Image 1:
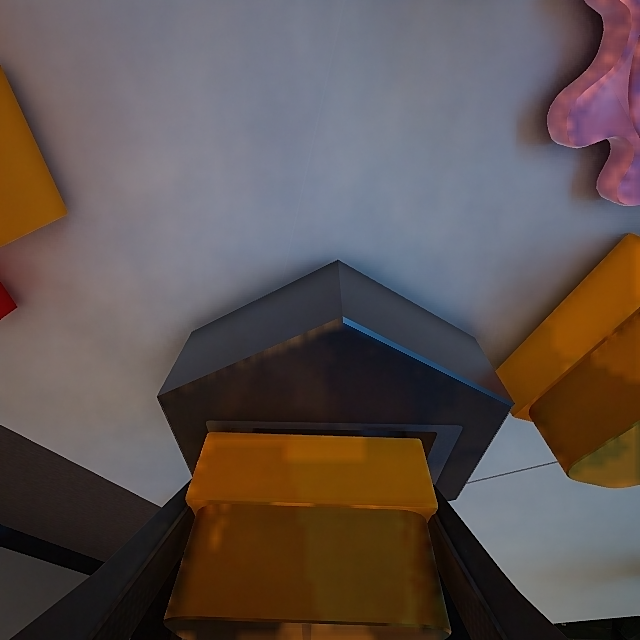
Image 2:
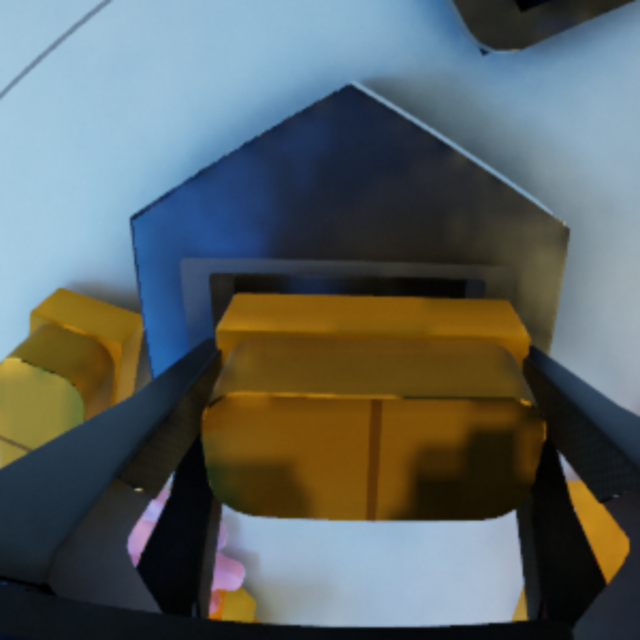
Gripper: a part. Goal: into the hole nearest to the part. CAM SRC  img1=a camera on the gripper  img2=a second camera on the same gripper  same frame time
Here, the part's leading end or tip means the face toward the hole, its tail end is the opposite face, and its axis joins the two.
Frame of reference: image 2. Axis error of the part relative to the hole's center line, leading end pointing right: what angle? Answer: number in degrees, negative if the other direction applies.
-1

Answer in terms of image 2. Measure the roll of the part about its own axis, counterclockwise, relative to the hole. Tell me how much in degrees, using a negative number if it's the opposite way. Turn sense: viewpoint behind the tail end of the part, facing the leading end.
0

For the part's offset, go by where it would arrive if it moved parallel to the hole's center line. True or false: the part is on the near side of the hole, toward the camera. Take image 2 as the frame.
False

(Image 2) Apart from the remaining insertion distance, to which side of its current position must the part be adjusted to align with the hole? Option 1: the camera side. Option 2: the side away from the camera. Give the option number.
1

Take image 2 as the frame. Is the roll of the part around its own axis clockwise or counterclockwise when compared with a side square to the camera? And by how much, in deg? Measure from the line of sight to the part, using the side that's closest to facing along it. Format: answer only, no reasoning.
Clockwise, 3 degrees

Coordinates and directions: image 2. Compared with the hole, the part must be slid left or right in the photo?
Left
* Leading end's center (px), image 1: x=313, y=462
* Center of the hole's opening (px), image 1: x=331, y=458
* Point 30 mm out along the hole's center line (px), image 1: x=334, y=569
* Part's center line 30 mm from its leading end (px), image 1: x=308, y=581
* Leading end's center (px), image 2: x=370, y=357
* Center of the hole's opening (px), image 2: x=345, y=338
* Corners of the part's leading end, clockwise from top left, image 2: x=233, y=292, x=510, y=299, x=493, y=413, x=242, y=408
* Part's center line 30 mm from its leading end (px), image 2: x=372, y=433
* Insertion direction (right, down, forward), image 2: [0.01, -0.42, 0.91]
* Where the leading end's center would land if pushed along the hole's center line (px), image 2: x=370, y=350
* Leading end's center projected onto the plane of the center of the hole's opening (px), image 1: x=314, y=452
